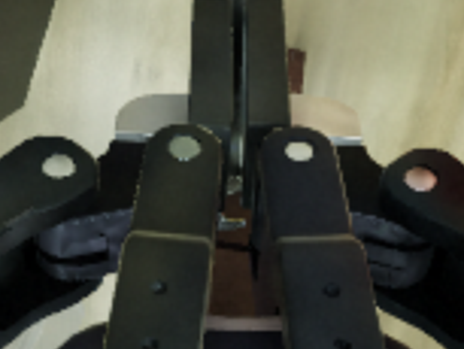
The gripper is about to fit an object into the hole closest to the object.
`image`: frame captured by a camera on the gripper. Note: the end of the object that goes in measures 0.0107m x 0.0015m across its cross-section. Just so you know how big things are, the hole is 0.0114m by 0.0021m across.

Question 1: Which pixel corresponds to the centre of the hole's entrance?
(238, 247)

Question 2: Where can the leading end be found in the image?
(225, 229)

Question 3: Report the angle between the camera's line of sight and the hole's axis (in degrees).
40.9

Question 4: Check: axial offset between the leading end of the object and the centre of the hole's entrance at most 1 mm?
yes

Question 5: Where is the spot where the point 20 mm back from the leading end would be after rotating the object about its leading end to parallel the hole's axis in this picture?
(229, 163)

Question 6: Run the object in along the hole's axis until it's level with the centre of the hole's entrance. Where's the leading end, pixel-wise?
(225, 232)

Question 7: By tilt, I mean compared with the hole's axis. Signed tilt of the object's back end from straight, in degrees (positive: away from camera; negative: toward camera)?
+14.0°

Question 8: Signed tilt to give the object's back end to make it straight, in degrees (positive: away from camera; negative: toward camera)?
-14.0°

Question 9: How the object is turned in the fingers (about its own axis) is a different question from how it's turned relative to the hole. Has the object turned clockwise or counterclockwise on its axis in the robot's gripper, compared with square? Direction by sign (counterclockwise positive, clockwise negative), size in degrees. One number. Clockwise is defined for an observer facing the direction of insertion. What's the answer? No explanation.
0.9

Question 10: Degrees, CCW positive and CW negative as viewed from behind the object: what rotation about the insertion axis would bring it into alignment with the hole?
-11.9°

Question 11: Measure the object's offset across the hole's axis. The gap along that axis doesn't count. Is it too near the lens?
No
